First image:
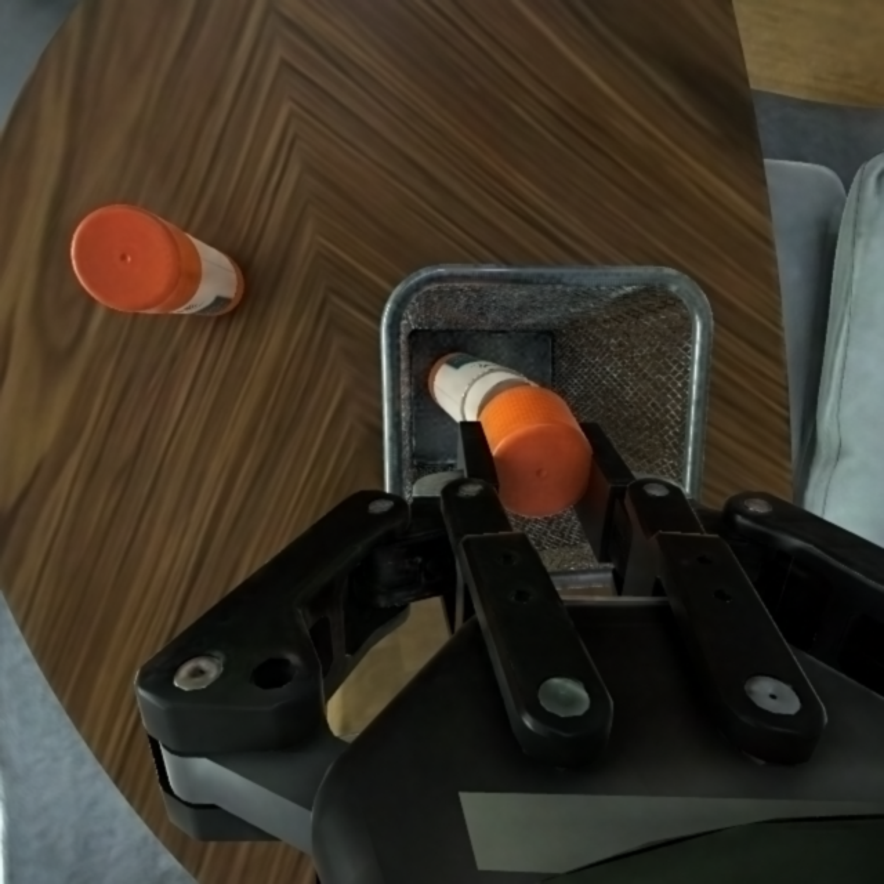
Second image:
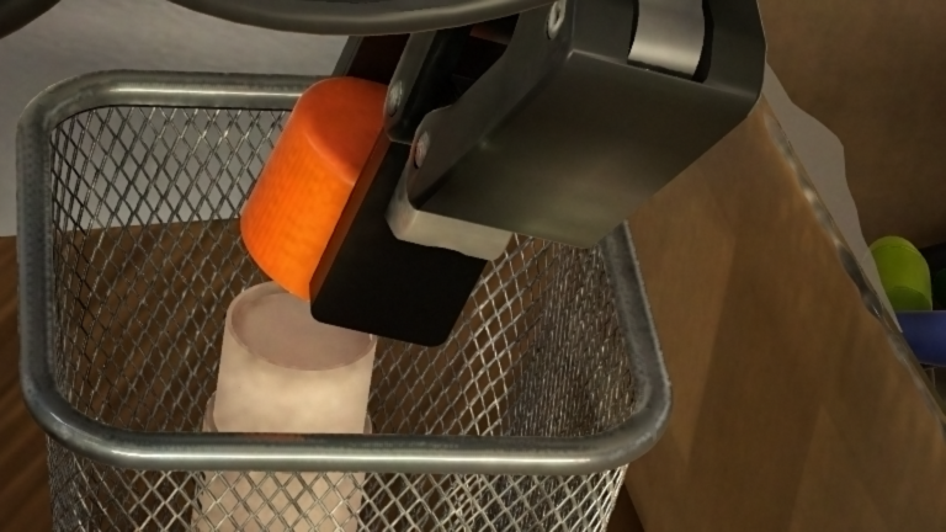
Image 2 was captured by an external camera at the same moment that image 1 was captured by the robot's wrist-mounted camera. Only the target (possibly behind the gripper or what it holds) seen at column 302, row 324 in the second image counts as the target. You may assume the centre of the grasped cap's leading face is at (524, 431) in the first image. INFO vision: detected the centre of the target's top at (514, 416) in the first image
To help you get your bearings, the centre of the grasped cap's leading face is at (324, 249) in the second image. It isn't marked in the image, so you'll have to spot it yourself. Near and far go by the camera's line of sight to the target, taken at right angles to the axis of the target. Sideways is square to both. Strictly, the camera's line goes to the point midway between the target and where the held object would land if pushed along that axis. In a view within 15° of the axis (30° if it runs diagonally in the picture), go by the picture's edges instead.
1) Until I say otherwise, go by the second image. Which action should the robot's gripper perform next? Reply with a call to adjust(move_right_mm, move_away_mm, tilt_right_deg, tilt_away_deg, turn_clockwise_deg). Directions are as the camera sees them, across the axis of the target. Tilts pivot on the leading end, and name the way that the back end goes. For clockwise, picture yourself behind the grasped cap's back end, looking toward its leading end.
adjust(-1.9, 1.3, -15, 4, 0)
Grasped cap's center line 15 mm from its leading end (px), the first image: (534, 455)
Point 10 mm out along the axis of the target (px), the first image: (524, 422)
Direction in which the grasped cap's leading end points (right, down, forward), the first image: [-0.05, -0.44, 0.90]
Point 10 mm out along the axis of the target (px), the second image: (308, 272)
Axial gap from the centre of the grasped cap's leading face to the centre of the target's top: 16 mm
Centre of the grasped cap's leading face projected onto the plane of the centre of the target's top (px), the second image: (313, 330)
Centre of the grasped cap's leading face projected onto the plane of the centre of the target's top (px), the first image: (509, 422)
